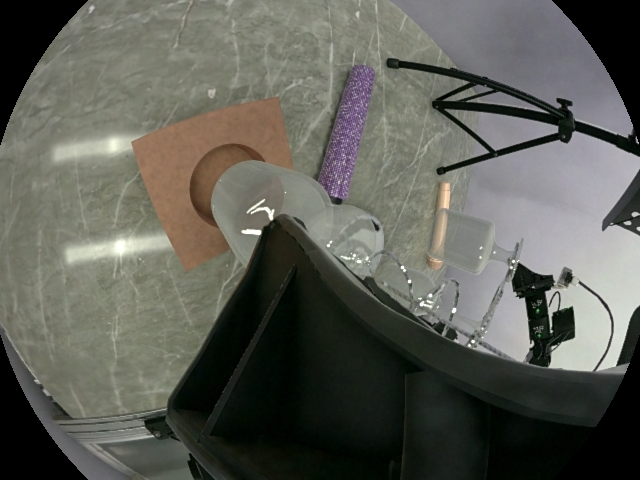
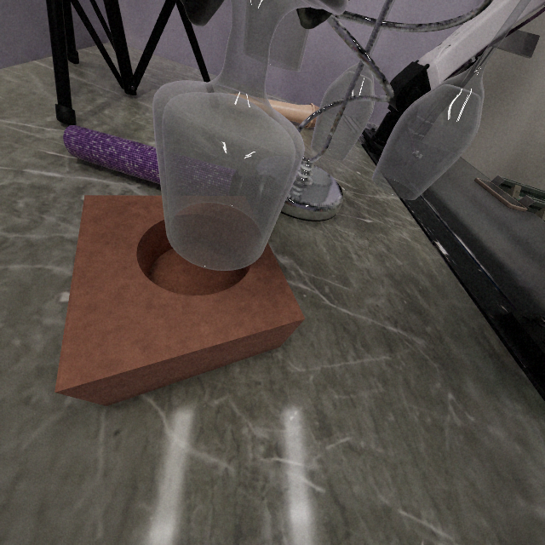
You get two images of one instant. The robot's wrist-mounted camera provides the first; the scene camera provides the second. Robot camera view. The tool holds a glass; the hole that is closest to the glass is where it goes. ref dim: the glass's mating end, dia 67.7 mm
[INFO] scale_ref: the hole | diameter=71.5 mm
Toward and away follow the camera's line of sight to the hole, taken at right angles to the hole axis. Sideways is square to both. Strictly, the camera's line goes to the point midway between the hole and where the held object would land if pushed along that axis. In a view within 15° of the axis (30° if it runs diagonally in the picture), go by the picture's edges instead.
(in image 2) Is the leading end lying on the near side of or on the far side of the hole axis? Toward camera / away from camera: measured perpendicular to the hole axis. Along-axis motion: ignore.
Far side
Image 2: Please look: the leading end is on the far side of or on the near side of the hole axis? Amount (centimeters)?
1.36 cm to the far side
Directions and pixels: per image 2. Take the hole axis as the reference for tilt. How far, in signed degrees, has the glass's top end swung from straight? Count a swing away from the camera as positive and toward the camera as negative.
-2°
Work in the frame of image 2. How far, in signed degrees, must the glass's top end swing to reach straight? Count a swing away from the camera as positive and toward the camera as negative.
+2°
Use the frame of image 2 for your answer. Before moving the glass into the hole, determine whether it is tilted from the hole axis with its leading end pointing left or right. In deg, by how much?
3° left
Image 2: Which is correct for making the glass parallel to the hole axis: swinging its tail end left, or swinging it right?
Left
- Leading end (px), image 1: [250, 200]
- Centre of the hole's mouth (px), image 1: [232, 187]
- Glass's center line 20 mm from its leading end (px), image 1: [258, 206]
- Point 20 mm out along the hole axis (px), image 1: [239, 190]
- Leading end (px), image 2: [219, 232]
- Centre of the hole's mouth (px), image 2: [199, 248]
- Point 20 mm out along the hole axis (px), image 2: [199, 225]
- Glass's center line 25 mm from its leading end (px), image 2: [224, 203]
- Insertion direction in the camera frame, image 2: [-0.25, 0.59, 0.76]
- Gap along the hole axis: 0.36 cm
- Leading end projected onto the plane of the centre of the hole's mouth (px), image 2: [219, 236]
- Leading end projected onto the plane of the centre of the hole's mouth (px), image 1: [249, 199]
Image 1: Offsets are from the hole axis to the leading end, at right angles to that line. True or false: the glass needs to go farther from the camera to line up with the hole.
False
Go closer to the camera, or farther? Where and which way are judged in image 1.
Closer.
